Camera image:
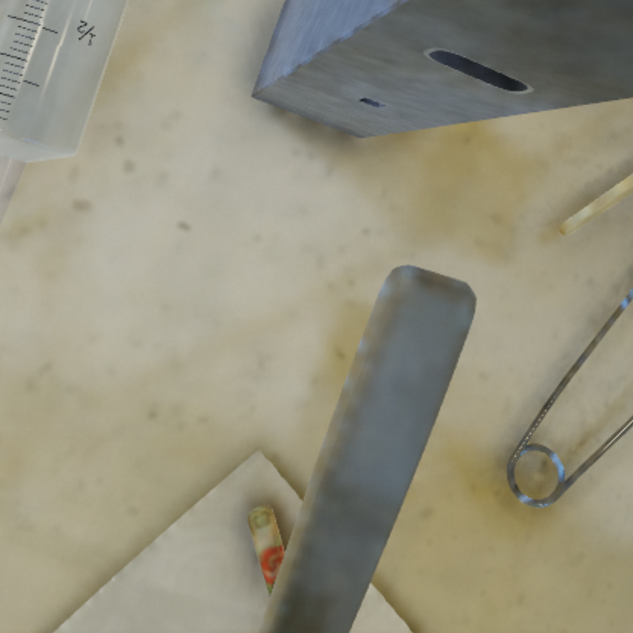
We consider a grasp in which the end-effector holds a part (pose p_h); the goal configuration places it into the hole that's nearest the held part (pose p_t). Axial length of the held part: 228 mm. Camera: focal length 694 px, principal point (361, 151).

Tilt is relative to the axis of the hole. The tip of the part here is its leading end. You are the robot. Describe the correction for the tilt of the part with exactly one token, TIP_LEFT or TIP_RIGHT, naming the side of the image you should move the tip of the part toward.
TIP_LEFT
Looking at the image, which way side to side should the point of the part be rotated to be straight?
Left
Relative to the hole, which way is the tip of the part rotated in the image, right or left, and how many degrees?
Right, 4 degrees
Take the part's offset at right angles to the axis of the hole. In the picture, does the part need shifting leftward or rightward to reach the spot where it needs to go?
It needs shifting leftward.
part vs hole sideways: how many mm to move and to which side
3.2 mm, left
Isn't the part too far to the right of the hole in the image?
Yes
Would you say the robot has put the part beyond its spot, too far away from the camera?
No
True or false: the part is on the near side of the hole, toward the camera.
True
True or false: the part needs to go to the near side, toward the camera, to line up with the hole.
False
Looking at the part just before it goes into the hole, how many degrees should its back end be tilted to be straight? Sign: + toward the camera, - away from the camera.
+9°
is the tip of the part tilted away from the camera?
no
